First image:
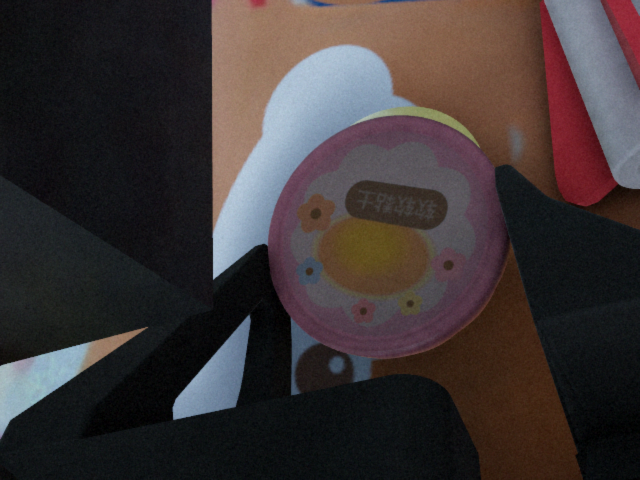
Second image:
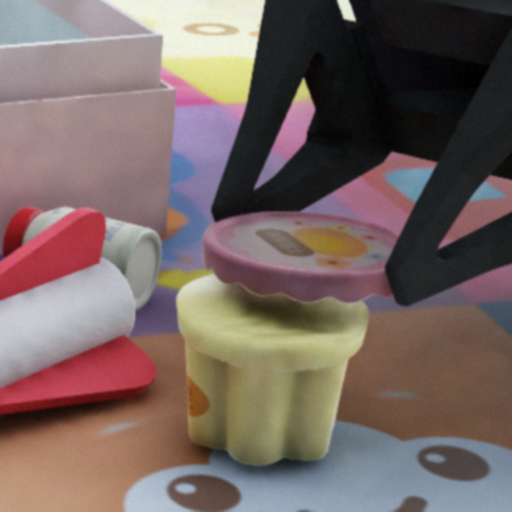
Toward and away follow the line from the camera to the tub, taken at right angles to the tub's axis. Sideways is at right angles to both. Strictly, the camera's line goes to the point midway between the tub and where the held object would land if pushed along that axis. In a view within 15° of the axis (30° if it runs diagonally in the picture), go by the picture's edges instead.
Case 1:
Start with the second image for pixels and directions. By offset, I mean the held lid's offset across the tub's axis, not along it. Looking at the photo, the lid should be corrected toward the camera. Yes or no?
Yes

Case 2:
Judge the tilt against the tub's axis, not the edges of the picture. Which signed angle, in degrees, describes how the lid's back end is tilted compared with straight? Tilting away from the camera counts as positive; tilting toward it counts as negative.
+4°

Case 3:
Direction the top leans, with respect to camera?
Away from the camera.

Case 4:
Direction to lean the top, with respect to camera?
Toward the camera.

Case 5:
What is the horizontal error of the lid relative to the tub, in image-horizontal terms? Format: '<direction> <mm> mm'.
right 8.4 mm
